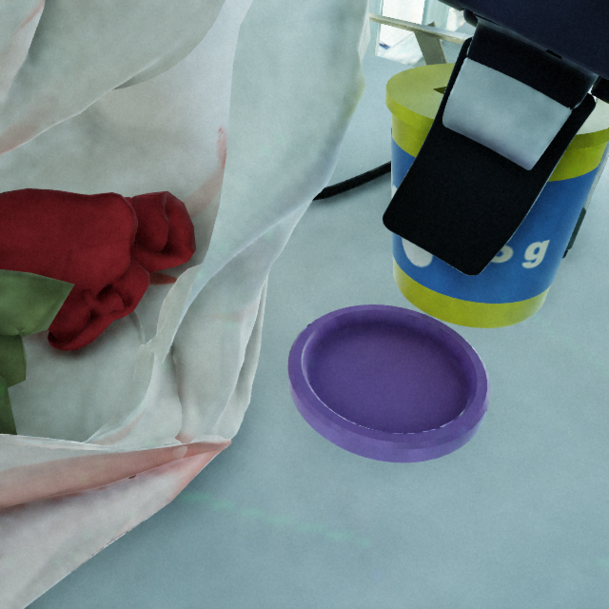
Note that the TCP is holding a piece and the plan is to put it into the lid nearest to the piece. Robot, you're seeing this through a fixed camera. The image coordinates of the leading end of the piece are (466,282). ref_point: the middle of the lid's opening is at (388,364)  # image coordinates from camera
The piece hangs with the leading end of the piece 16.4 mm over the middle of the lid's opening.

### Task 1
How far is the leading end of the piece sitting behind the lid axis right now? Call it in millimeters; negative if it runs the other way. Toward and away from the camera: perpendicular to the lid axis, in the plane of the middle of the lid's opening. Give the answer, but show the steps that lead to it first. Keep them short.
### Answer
Lower end at (466,282), lid at (388,364)
Gap along the axis ≈ 16.4 mm
Pushed straight in, it lands at (453,332)
Its miss has a component of 45.5 px away from the viewer
Scale that way ≈ 2.45 px/mm
Offset = 45.5 / 2.45 = 18.6 mm
Answer: 18.6
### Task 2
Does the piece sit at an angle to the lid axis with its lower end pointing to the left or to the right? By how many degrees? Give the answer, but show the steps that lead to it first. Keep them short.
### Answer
Lower end at (466,282)
10 mm back along its center line: (474,248)
If it were straight, that would be at (475,249)
The difference has a component of 1.1 px to the left
At about 4.25 px/mm, that's 1.1 / 4.25 = 0.3 mm
Its tail end leans asin(0.3 / 10) = 2° that way, so its lower end points to the right
Answer: right, 2°
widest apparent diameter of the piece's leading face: 154 px
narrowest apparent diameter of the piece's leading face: 82 px
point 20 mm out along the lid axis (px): (399,300)
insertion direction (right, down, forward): [-0.05, 0.80, 0.60]
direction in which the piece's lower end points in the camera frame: [-0.02, 0.80, 0.60]
